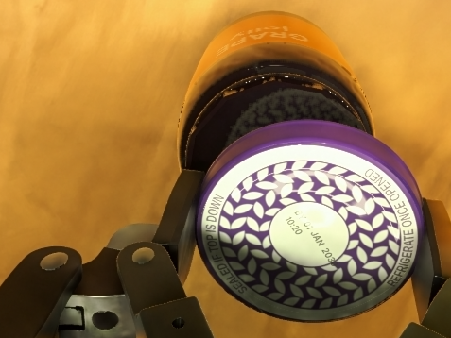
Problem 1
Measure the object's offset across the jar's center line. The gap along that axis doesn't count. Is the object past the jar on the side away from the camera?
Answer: Yes
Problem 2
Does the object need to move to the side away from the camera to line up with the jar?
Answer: No
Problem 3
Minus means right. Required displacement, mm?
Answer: 7.4 mm
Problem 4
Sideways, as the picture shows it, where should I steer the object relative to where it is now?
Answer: Further left
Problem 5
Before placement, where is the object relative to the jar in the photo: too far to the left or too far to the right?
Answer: It's too far to the right.
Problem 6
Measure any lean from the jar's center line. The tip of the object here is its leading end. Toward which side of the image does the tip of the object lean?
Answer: Right
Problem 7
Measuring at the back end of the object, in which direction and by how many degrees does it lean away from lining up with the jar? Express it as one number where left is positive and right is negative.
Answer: +8°
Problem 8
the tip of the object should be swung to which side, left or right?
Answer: left
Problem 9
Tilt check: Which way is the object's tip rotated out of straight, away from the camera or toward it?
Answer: The tip is rotated 10° toward the camera.
